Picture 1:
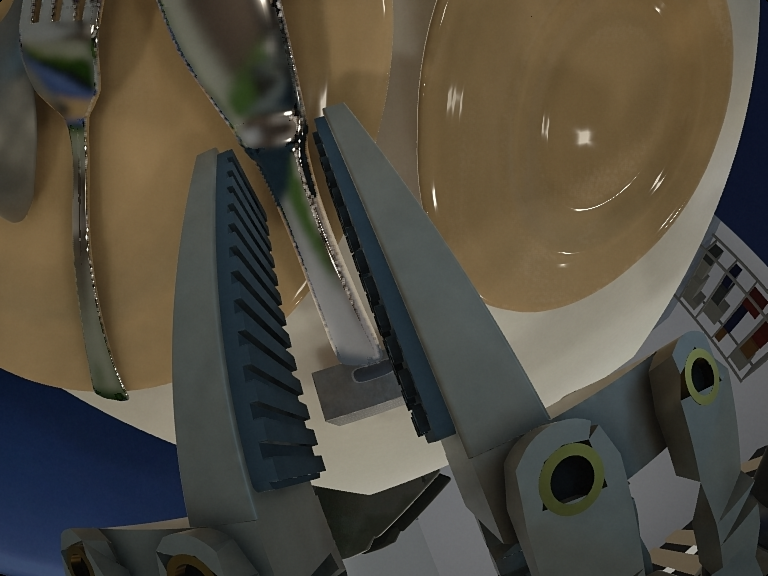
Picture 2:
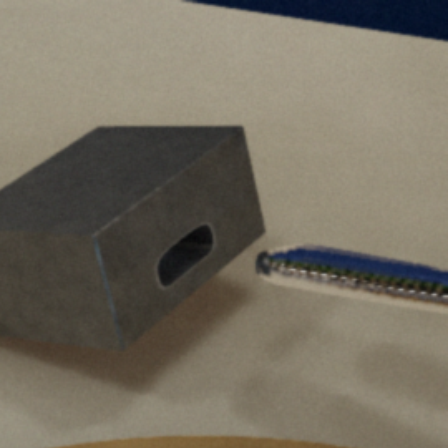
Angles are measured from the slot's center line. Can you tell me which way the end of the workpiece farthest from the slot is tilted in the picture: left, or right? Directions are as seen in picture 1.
Left
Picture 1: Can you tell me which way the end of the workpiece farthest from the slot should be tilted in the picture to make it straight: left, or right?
Right
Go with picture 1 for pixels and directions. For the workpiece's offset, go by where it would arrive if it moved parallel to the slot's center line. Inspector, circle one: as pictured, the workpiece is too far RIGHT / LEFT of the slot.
Left
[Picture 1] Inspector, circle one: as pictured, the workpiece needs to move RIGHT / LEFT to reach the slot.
Right
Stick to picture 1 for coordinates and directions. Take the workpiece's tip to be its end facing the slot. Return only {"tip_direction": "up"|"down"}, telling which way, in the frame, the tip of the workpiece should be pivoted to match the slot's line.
{"tip_direction": "up"}
